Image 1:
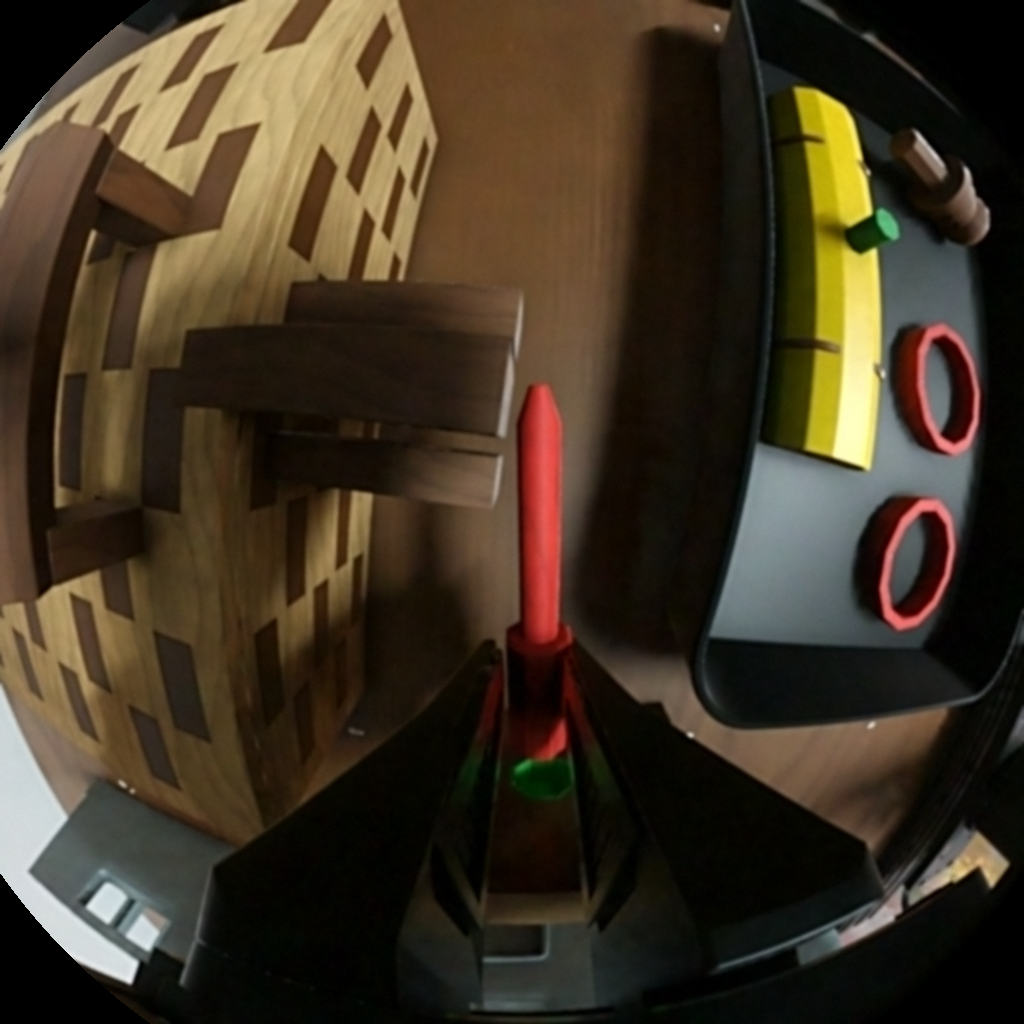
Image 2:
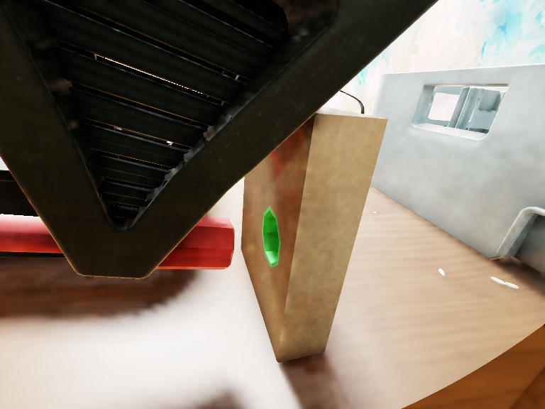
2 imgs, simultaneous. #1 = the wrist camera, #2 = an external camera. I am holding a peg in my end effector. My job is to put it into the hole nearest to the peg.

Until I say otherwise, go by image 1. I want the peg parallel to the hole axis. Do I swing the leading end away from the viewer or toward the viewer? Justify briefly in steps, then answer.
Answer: If it were straight, the peg would be seen about 50° from end-on
It's seen about 41° from end-on
Its rear end leans 50 - 41 = 9° toward the viewer, so its leading end points away from the viewer
Answer: toward
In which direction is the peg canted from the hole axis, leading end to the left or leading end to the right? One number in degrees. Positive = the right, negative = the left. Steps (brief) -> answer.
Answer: Leading end at [536, 741]
50 mm back along its center line: [538, 575]
If it were straight, that would be at [539, 560]
The difference has a component of 0.1 px to the right
At about 4.78 px/mm, that's 0.1 / 4.78 = 0.0 mm
Its rear end leans asin(0.0 / 50) = 0° that way
Answer: 0
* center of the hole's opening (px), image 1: [543, 776]
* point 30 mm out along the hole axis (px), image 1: [546, 689]
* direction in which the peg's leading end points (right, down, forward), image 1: [0.02, 0.95, 0.32]
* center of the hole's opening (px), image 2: [270, 237]
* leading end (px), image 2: [229, 244]
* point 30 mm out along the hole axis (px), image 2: [168, 245]
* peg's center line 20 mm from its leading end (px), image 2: [154, 240]
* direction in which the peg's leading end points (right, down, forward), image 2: [0.92, 0.11, 0.38]
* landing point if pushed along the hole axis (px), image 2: [272, 240]
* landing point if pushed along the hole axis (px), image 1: [535, 776]
